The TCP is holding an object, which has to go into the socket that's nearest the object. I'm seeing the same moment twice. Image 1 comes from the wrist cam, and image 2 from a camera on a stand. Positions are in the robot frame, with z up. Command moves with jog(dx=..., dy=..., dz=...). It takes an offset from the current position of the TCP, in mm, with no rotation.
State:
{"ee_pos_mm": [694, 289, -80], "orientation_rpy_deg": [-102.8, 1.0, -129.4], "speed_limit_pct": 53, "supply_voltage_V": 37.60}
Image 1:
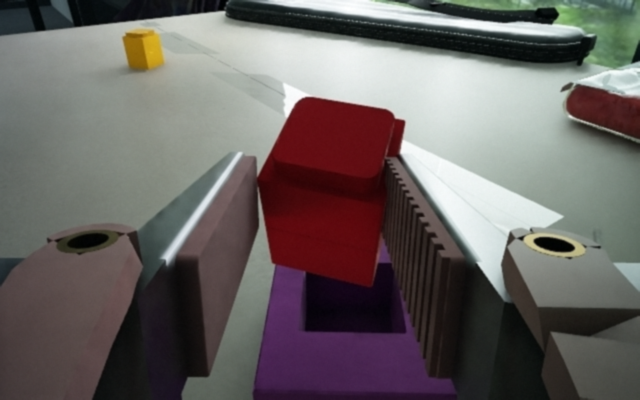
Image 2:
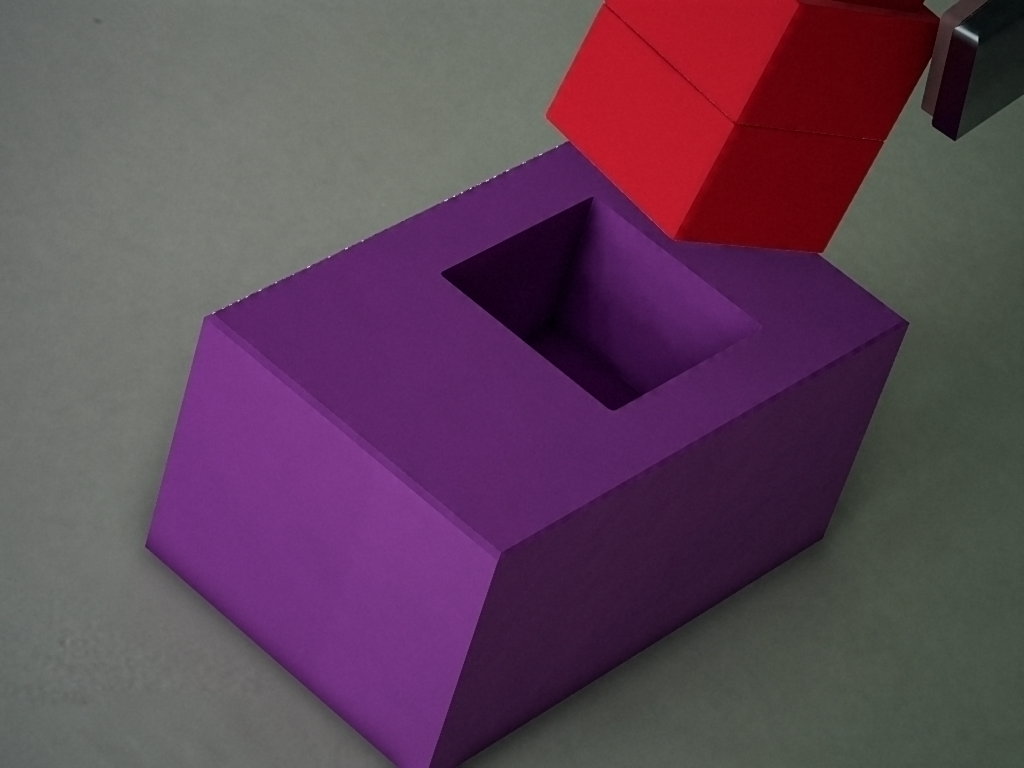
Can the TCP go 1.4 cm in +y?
jog(dx=0, dy=14, dz=0)
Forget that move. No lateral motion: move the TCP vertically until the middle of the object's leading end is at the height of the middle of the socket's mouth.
jog(dx=0, dy=0, dz=-27)
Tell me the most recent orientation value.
[-102.8, 1.0, -129.4]
